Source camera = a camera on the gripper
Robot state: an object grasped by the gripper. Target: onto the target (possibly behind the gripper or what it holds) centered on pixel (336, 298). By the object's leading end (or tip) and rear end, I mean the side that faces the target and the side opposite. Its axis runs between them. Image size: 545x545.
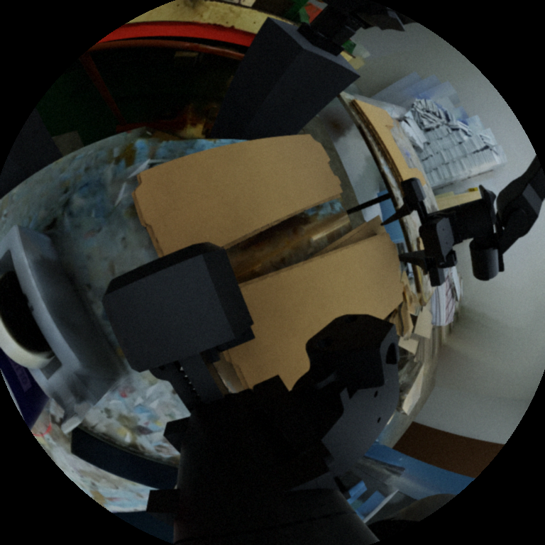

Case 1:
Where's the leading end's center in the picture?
(342, 299)

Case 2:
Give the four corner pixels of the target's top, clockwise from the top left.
(211, 326), (372, 222), (392, 282), (268, 406)

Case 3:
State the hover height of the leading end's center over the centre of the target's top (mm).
21 mm

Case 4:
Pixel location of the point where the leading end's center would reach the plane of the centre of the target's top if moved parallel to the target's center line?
(330, 298)

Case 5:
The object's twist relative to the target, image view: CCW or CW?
CW

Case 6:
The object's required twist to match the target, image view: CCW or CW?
CCW

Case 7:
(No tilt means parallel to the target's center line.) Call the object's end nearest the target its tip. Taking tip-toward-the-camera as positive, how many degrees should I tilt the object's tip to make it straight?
2 degrees

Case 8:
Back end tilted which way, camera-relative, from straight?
Toward the camera.

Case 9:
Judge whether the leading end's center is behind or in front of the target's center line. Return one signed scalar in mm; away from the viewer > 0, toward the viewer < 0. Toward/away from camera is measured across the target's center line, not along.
-10

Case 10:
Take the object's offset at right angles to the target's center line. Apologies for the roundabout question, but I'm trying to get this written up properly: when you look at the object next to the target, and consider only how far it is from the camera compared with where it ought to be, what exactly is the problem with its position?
It's too close to the camera
